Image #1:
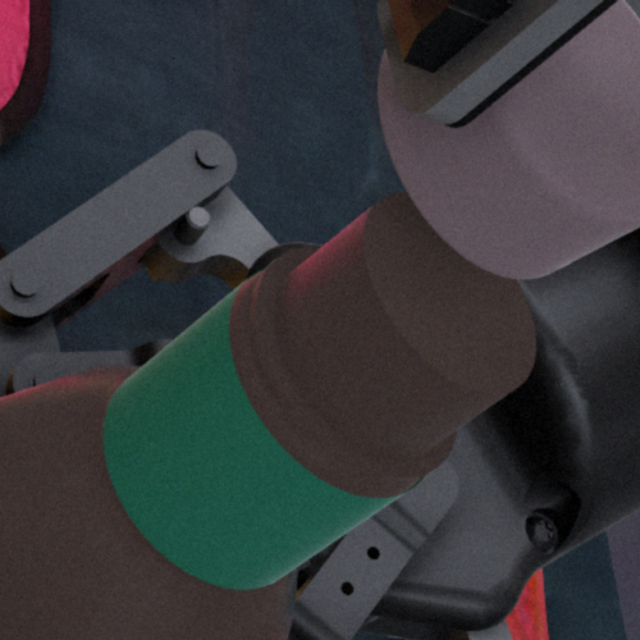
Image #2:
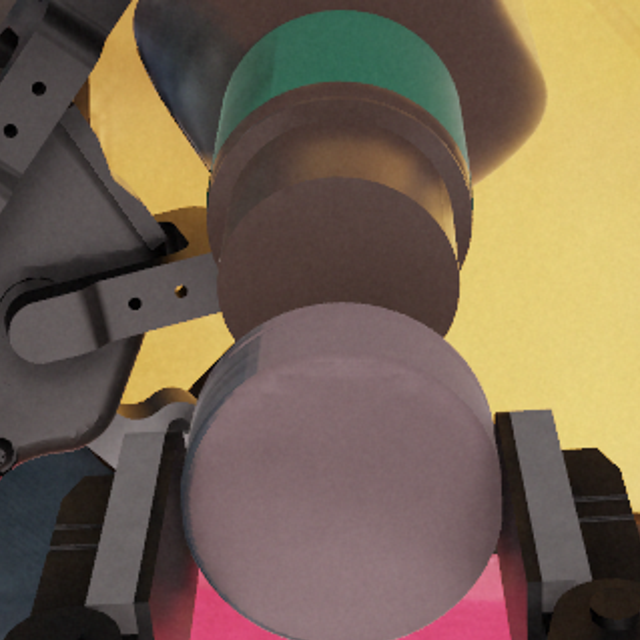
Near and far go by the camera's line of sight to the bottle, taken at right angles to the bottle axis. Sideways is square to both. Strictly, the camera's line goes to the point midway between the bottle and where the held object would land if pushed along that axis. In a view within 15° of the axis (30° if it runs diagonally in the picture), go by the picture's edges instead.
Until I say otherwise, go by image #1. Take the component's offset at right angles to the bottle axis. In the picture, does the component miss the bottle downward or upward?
It misses upward in the picture.
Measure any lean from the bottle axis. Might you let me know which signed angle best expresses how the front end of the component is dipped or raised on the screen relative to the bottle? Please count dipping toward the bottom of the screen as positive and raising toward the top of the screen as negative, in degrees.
-8°
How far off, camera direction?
11 mm too far from the camera.
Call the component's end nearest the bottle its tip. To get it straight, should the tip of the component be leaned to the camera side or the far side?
Lean it 6° to the camera side.
